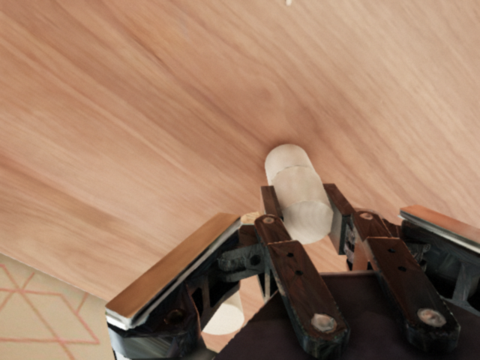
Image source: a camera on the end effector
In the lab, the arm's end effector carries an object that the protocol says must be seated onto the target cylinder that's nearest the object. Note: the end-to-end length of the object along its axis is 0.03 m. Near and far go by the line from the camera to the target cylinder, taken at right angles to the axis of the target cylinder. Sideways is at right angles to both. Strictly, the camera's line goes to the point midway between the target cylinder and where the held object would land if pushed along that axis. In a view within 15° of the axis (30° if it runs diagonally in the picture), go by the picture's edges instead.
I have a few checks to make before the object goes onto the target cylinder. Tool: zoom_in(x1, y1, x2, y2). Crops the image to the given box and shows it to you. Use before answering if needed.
zoom_in(240, 140, 350, 250)
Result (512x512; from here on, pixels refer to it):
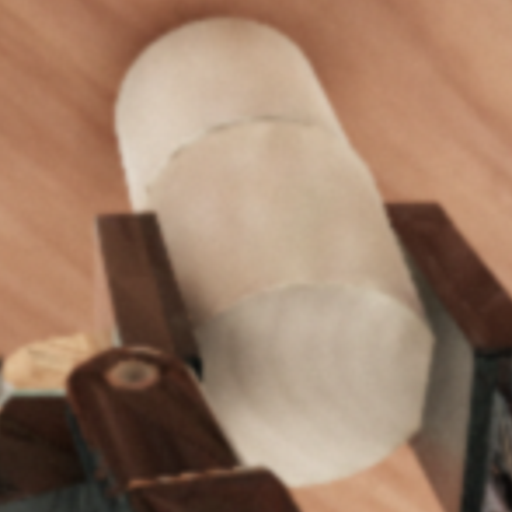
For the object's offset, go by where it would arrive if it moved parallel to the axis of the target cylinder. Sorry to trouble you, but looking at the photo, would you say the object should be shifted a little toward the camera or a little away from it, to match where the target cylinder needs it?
away
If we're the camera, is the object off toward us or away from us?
toward us
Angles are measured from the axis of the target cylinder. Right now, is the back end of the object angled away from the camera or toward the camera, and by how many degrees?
Away from the camera, 3.0 degrees
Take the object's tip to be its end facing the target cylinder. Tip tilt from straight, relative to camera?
3.0° toward the camera.
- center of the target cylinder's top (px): (253, 219)
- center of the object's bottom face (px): (258, 219)
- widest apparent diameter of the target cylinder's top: 235 px
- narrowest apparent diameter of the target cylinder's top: 194 px
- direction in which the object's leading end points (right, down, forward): [-0.02, -0.56, 0.83]
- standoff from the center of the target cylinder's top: 4.3 mm
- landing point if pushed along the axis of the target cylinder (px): (251, 201)
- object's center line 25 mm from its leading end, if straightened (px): (302, 345)
